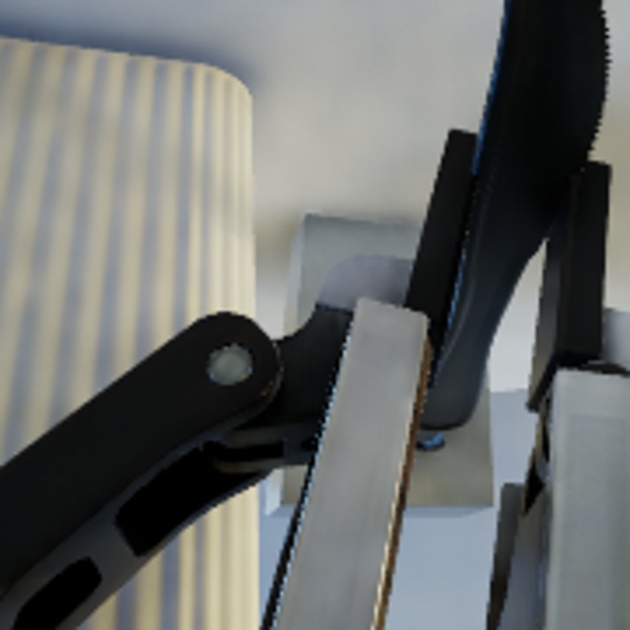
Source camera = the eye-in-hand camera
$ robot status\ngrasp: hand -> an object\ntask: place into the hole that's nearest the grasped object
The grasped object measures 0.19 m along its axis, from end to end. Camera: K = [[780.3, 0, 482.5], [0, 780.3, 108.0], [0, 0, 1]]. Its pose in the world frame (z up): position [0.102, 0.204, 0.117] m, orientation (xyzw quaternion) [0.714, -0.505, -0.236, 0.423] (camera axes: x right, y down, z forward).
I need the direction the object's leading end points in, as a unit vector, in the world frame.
[-0.97, -0.24, 0.10]
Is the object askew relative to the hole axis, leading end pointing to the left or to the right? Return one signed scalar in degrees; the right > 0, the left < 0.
14
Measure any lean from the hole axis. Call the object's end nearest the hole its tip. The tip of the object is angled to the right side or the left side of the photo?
It is angled to the right side.
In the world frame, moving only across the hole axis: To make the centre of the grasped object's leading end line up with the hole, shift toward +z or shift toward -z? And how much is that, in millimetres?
+z, 1.4 mm
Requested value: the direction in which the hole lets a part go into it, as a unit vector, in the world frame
[-1.00, 0.00, 0.00]
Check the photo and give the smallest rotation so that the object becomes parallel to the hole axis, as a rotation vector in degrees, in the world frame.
[0, -6, -14]
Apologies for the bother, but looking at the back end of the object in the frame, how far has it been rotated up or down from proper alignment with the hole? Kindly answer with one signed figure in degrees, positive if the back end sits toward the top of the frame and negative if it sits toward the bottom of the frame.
+5°
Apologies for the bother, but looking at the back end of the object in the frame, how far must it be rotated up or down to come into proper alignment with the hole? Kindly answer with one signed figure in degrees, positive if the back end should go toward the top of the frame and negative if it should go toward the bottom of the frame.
-5°
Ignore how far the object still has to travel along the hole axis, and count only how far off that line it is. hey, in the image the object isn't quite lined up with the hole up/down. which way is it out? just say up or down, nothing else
up
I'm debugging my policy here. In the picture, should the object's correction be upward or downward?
Downward
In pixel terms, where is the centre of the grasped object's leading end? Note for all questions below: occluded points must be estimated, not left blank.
(436, 427)
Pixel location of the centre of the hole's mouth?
(411, 439)
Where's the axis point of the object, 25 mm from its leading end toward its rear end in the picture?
(444, 399)
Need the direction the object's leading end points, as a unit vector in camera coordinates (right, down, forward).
[-0.13, 0.62, 0.77]
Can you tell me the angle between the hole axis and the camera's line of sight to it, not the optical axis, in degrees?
21°
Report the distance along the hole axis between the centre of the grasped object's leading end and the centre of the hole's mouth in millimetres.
Hard to tell at this size: probably 0 to 24 mm. A closer look would help.
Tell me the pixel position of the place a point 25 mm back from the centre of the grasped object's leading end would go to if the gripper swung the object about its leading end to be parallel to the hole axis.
(466, 408)
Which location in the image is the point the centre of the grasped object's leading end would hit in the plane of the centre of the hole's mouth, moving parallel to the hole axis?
(425, 434)
